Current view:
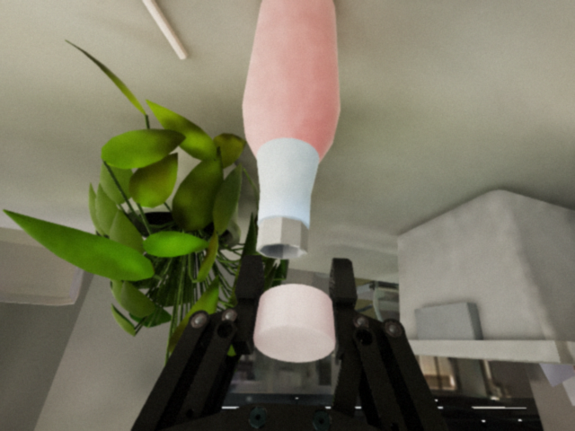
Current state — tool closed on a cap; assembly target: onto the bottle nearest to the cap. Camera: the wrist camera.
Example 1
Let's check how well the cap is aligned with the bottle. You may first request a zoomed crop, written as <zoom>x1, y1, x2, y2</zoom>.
<zoom>220, 200, 380, 360</zoom>
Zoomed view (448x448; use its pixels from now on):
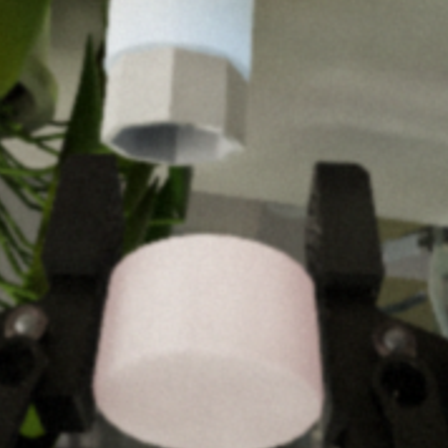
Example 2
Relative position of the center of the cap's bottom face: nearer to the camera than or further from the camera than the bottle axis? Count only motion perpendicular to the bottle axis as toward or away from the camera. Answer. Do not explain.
nearer
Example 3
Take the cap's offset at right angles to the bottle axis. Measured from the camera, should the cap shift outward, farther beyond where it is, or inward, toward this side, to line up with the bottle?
Outward
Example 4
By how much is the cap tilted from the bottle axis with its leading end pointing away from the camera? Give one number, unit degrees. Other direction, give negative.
24
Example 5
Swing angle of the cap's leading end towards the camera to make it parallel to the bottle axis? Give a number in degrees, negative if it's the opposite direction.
24
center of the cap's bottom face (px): (211, 296)
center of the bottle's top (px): (172, 144)
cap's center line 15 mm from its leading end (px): (207, 401)
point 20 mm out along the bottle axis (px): (164, 264)
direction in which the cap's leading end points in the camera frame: [0.06, -0.64, 0.77]
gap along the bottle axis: 25.6 mm
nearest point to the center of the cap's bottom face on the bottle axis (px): (162, 302)
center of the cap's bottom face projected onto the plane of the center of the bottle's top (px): (217, 129)
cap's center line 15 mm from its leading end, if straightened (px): (206, 412)
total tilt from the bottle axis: 24°
